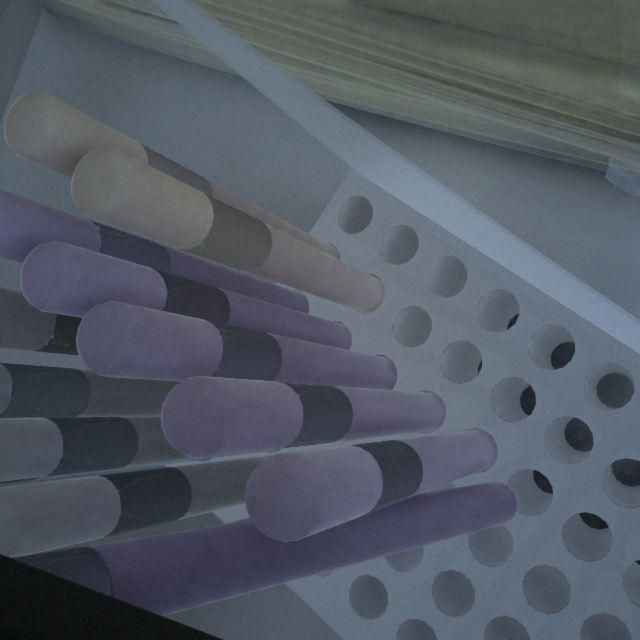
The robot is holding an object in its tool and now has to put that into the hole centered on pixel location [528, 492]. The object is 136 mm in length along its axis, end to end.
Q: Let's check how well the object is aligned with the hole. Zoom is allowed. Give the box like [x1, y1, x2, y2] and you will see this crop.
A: [430, 420, 590, 580]
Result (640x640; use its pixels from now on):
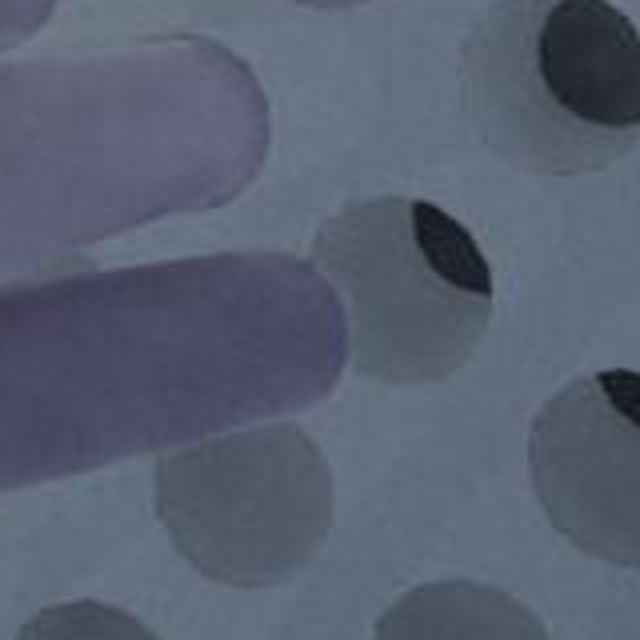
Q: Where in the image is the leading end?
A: (280, 329)
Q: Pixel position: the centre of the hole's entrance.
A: (395, 289)
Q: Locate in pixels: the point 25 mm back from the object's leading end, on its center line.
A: (40, 380)
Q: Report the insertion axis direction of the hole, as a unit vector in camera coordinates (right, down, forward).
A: [0.40, 0.11, 0.91]
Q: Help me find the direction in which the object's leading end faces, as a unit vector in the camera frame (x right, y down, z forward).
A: [0.62, 0.10, 0.78]
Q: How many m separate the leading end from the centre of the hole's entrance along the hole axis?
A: Hard to tell from nearly end-on: about 0.0000 to 0.0080 m. A look from the side would settle it.
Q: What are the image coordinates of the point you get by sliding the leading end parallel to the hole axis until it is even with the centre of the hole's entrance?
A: (291, 322)
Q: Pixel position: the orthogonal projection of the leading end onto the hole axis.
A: (386, 296)
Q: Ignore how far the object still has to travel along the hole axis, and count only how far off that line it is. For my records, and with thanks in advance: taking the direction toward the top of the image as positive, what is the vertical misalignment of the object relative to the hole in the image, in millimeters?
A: -1.9 mm
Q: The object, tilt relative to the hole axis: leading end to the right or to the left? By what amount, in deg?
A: right, 15°
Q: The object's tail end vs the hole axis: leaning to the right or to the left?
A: left
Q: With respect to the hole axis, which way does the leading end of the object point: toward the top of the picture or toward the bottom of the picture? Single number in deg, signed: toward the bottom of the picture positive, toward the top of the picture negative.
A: 0
